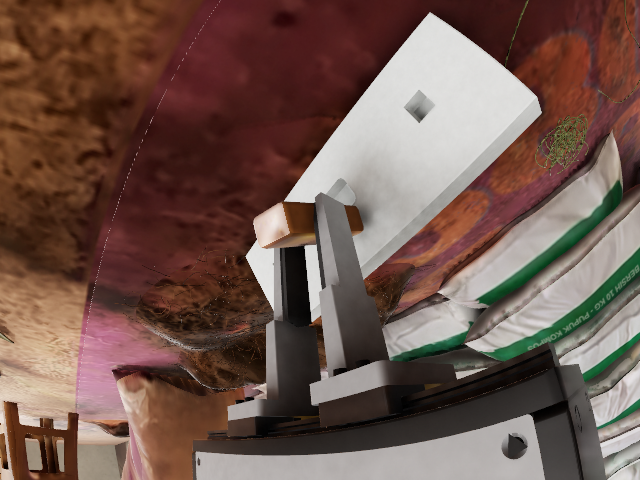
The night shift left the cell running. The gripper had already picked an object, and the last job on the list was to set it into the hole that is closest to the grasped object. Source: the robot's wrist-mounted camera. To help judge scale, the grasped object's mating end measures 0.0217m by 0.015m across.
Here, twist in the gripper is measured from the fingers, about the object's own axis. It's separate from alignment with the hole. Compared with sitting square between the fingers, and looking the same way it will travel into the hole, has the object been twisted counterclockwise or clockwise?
clockwise
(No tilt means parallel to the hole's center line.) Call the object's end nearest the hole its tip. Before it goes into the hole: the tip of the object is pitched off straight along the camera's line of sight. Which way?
Away from the lens
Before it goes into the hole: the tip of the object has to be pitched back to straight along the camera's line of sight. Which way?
Toward the lens
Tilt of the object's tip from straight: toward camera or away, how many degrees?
Away, 2.3°
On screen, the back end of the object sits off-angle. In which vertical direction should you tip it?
Down
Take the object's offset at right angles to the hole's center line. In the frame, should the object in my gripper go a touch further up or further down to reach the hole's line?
up
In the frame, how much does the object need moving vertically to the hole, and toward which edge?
12.9 mm, toward the top edge
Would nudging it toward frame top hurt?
No
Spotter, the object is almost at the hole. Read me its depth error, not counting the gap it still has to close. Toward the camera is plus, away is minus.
+7.9 mm
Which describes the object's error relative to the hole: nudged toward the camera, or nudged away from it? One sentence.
It's nudged toward the camera.
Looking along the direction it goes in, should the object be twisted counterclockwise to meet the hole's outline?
Yes.
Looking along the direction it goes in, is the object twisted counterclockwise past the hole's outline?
No.
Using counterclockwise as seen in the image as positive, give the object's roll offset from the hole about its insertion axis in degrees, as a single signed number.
-19.4
